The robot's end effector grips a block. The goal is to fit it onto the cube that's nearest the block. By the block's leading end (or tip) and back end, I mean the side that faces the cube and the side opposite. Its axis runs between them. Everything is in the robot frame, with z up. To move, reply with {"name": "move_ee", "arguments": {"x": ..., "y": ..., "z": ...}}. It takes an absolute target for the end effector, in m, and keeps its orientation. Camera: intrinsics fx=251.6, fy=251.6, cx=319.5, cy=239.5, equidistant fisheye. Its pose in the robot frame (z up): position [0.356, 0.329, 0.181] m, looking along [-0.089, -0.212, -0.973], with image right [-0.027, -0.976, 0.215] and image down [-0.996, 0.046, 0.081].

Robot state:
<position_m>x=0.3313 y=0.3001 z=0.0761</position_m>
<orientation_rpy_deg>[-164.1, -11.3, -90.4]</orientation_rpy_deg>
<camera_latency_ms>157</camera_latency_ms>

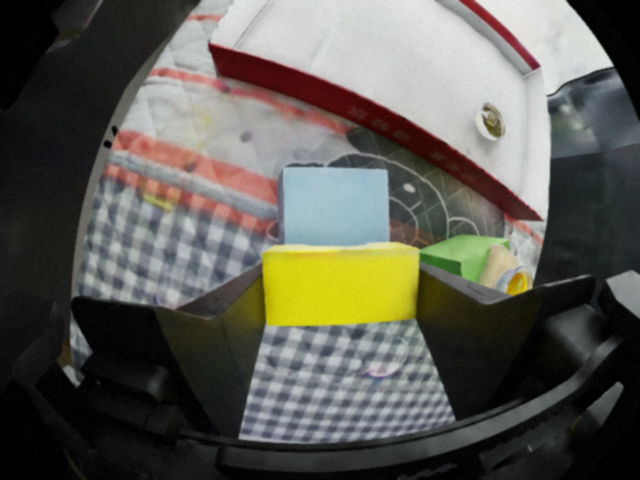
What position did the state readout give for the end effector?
x=0.3313 y=0.3001 z=0.0761

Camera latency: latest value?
157 ms

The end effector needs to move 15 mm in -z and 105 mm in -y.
{"name": "move_ee", "arguments": {"x": 0.3313, "y": 0.1951, "z": 0.0611}}
